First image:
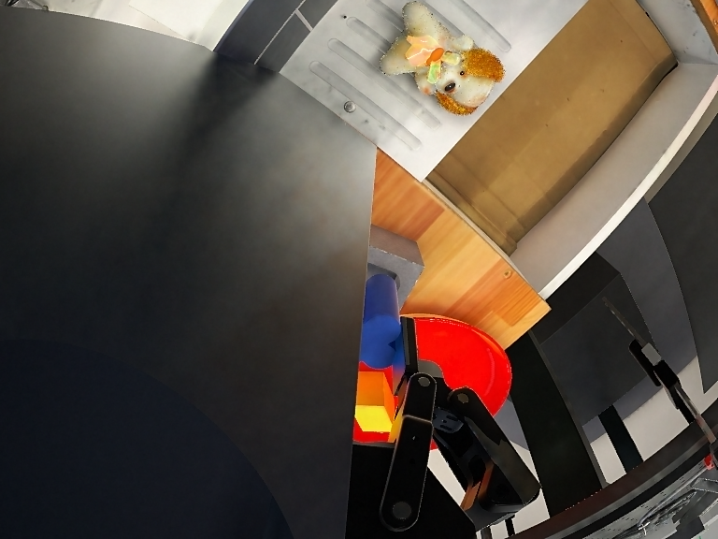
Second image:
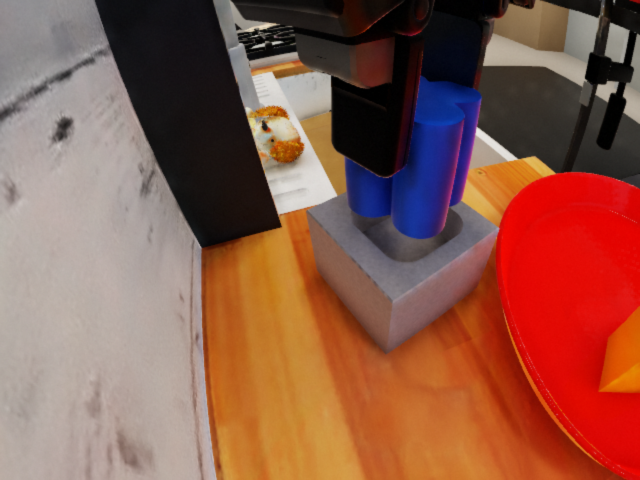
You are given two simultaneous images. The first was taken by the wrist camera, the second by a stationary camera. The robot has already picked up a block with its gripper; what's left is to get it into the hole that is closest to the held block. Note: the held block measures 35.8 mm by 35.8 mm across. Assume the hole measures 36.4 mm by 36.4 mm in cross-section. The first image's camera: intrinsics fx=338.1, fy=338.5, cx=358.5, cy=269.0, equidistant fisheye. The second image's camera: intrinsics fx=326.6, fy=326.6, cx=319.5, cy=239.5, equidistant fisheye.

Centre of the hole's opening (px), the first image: x=366, y=290
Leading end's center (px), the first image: x=364, y=299
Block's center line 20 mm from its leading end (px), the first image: x=363, y=320
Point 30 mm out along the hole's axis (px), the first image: x=365, y=319
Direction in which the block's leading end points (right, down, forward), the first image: [0.03, -0.48, 0.87]
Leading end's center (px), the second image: x=406, y=195
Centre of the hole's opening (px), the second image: x=406, y=218
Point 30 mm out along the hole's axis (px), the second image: x=411, y=149
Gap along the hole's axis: 11.1 mm
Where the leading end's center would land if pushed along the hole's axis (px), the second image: x=404, y=219
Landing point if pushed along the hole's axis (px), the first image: x=364, y=289
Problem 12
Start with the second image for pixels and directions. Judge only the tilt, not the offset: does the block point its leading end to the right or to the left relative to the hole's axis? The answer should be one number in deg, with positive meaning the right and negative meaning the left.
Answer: -1
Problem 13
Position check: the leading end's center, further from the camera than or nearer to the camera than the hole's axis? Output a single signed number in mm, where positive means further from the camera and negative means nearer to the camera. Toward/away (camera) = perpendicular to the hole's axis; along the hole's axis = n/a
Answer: -0.5
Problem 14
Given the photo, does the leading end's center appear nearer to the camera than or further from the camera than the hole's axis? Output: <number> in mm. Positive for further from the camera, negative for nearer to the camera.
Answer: -0.5
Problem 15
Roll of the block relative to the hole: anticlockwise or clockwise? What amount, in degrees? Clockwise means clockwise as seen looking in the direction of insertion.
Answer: 21 degrees anticlockwise
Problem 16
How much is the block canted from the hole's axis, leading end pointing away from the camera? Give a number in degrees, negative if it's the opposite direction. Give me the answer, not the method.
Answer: 1
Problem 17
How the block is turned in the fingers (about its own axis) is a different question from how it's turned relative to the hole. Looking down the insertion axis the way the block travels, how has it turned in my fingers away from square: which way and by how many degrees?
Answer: Counterclockwise, 8 degrees
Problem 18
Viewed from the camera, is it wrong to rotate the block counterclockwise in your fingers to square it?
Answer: Yes
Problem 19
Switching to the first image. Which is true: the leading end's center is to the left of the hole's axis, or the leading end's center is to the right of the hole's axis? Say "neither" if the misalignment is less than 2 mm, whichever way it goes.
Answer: neither
